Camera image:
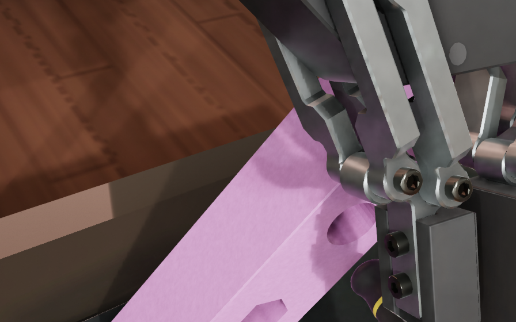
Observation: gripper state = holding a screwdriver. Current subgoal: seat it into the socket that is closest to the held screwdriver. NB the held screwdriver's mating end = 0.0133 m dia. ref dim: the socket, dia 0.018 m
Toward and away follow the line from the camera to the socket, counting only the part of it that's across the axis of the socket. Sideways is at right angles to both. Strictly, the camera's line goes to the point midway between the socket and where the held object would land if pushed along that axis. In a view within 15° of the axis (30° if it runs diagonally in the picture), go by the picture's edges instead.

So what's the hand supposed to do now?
Swing the screwdriver's tail end 3° left and 3° away from the camera, pivoting on its leading end. Shift the screwdriver 5.2 mm right and 8.3 mm towards the camera. Then slide it straight in.
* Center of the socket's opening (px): [352, 224]
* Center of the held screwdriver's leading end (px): [365, 270]
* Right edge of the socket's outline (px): [377, 207]
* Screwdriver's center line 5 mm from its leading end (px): [373, 282]
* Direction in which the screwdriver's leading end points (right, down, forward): [-0.46, -0.59, 0.66]
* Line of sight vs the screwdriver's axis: 59°
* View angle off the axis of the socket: 58°
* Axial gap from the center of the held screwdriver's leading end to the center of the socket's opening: 11.1 mm
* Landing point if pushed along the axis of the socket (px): [347, 245]
